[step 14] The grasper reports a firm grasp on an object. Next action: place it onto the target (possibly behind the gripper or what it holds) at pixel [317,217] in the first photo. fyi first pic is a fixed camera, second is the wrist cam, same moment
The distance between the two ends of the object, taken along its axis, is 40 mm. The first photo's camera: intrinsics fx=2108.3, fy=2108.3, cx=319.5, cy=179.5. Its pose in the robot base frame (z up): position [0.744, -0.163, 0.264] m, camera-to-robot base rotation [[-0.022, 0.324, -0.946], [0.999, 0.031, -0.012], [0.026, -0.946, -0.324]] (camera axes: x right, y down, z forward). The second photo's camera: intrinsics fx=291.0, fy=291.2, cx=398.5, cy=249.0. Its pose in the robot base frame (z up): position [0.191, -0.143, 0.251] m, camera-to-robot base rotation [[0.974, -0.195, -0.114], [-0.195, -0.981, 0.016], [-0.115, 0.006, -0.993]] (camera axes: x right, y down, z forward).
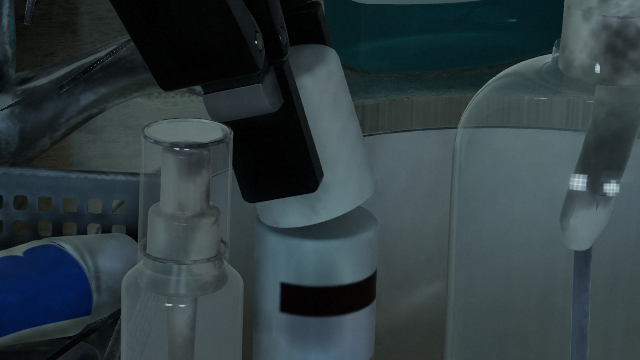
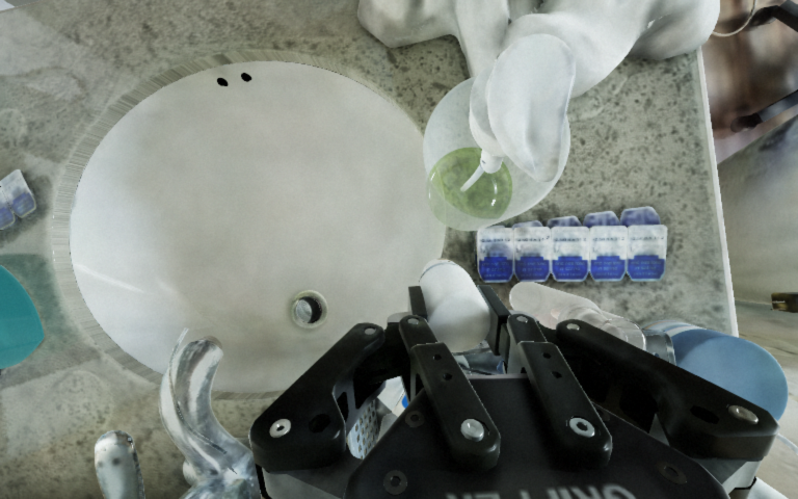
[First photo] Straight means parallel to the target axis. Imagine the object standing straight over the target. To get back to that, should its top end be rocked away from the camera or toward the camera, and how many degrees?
Away from the camera, 3 degrees.
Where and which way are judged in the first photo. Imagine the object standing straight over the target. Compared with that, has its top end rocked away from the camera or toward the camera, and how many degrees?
Toward the camera, 3 degrees.
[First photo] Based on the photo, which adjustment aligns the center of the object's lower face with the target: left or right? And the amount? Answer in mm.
Left, 0.1 mm
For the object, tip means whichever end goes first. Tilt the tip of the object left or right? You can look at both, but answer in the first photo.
Left
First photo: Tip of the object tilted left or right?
Right
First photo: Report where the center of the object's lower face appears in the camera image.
(318, 198)
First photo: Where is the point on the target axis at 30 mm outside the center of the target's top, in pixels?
(320, 113)
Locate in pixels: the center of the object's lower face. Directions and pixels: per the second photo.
(444, 290)
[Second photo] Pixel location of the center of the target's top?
(444, 289)
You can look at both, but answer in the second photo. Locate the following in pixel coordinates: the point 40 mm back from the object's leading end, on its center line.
(457, 325)
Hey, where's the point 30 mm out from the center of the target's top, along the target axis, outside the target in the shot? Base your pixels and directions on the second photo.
(446, 297)
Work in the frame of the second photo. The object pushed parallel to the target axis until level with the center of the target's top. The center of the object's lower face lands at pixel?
(444, 288)
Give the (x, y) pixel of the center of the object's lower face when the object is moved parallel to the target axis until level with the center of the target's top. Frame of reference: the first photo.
(317, 217)
